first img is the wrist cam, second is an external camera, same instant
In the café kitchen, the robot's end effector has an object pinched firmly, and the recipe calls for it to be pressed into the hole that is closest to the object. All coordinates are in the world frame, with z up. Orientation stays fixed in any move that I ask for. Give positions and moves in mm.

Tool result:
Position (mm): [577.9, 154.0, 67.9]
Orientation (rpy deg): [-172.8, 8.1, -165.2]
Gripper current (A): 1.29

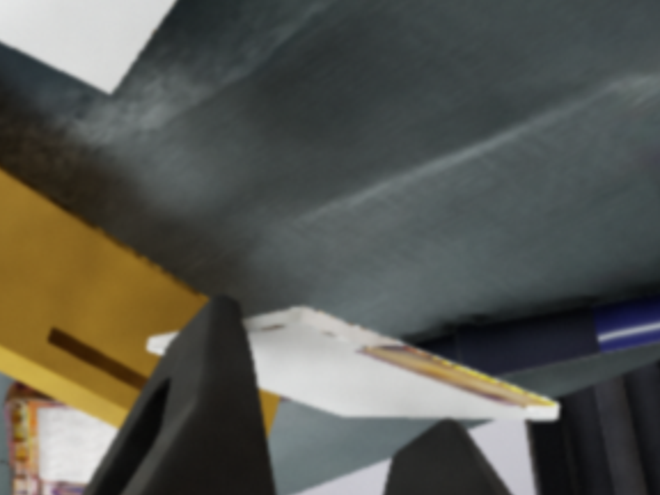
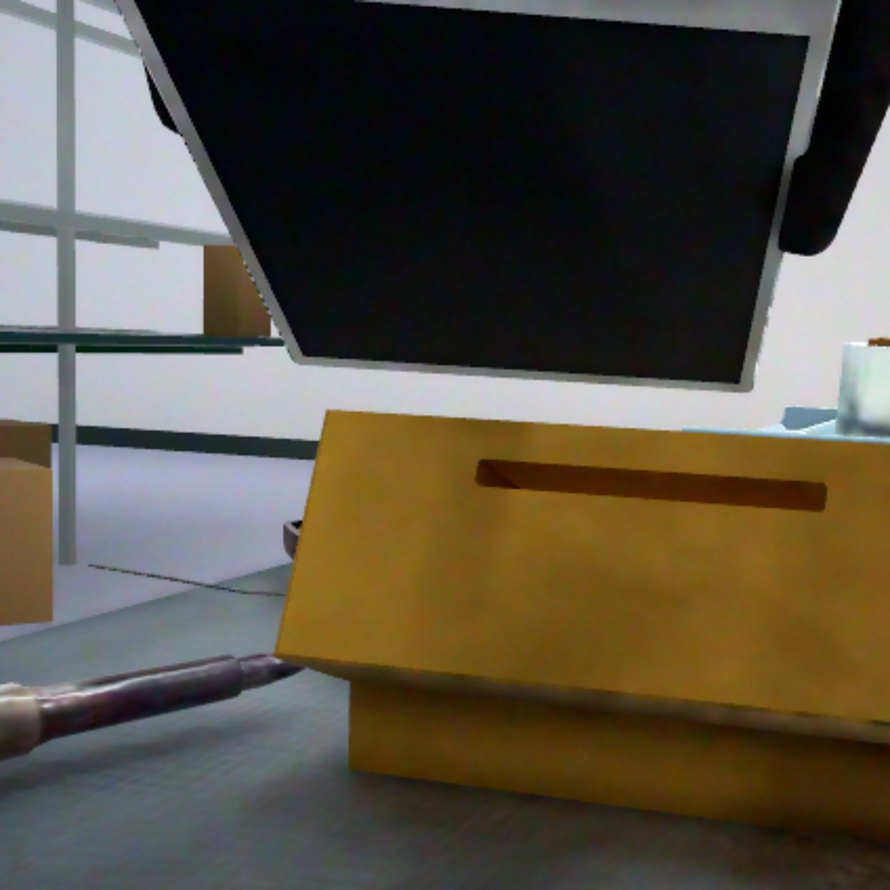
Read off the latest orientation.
[-172.8, 8.1, -165.2]

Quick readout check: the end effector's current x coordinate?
577.9 mm
